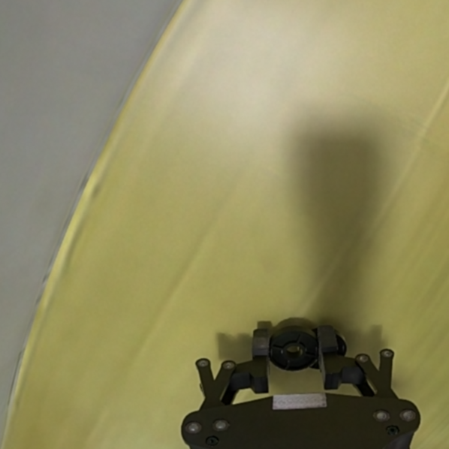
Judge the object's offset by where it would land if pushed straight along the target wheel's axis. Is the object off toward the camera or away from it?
toward
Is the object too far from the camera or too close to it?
Too close to the camera, by 11 mm.
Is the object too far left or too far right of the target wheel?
left
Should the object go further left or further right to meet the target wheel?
right
